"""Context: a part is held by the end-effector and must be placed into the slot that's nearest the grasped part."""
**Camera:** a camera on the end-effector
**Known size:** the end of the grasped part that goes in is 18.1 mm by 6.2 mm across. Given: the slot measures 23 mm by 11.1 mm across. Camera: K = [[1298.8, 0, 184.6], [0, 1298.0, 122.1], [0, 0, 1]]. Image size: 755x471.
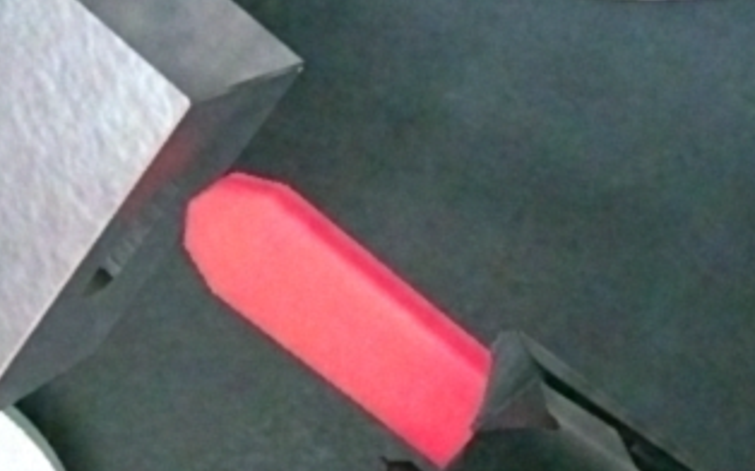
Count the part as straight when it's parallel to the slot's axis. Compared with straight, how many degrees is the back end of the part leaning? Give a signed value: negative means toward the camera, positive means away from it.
-3°
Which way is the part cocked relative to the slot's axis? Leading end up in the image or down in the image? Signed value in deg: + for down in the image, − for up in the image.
1
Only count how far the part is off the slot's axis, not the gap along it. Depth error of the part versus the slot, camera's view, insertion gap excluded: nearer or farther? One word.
nearer
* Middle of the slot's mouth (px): [133, 237]
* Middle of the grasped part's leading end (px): [201, 195]
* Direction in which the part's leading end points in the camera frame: [-0.73, -0.62, 0.30]
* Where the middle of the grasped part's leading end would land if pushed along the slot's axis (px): [181, 177]
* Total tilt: 3°
